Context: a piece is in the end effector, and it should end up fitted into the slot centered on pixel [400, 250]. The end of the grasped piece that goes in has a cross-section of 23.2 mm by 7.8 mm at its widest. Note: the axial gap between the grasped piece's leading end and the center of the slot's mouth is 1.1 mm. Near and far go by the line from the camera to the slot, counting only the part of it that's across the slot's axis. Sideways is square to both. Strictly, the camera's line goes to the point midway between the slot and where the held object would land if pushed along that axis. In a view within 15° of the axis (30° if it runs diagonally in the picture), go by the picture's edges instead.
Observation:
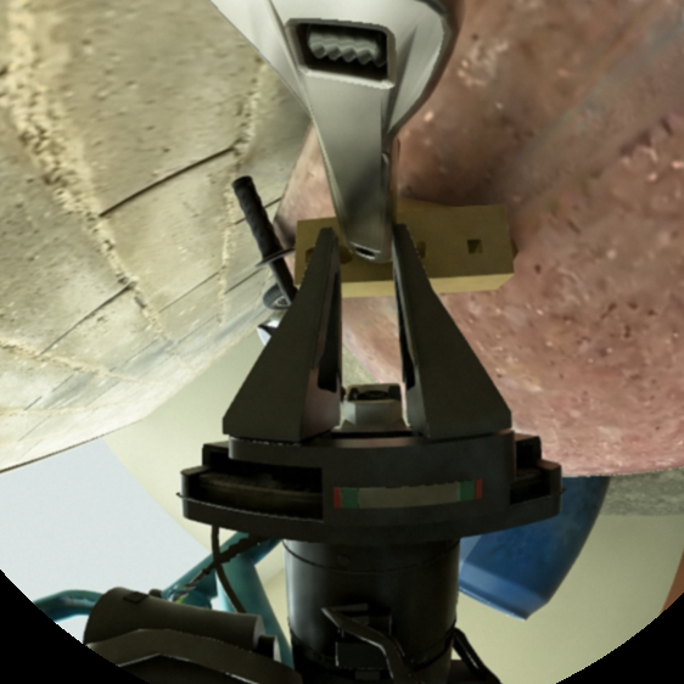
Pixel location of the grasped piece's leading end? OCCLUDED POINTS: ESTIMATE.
(370, 255)
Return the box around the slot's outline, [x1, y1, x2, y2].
[375, 240, 426, 261]
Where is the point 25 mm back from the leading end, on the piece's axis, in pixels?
(368, 237)
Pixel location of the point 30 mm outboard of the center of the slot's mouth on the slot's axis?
(395, 229)
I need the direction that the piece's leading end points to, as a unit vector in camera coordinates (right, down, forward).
[0.08, 0.28, 0.96]
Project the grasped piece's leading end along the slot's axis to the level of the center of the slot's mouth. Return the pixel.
(370, 256)
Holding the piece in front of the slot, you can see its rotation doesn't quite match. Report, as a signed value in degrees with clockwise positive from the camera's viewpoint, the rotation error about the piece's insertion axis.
+21 degrees
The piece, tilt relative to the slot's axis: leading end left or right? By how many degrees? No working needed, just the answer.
8° left
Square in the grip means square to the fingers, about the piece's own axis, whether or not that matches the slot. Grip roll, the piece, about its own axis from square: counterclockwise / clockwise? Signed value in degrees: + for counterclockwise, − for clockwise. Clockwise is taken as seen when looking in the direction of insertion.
-23
